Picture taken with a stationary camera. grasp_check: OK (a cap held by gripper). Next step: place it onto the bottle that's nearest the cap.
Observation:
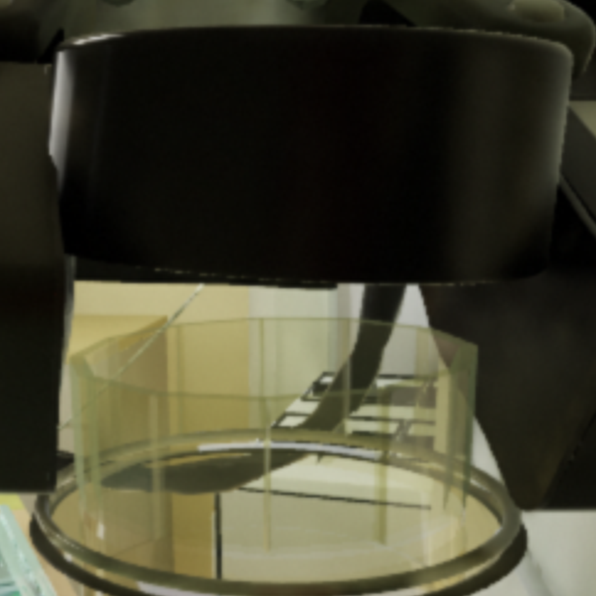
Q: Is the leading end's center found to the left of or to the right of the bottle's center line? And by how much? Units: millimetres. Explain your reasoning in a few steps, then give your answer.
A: Leading end at (276, 251), bottle at (262, 351)
Gap along the axis ≈ 8.9 mm
Pushed straight on, it lands at (276, 354)
Its miss has a component of 14.4 px to the right
Scale that way ≈ 11.77 px/mm
Offset = 14.4 / 11.77 = 1.2 mm
So: 1.2 mm right

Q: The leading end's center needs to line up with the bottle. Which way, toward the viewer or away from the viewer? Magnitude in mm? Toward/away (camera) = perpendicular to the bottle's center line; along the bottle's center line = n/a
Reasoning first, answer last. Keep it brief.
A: Leading end at (276, 251), bottle at (262, 351)
Gap along the axis ≈ 8.9 mm
Pushed straight on, it lands at (276, 354)
Its miss has a component of 3.5 px toward the viewer
Scale that way ≈ 2.36 px/mm
Offset = 3.5 / 2.36 = 1.5 mm
So: 1.5 mm away

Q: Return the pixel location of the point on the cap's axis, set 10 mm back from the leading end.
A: (289, 127)

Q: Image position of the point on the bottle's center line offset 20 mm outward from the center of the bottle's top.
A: (260, 115)

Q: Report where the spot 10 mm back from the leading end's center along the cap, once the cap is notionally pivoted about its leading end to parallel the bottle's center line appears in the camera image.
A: (276, 128)
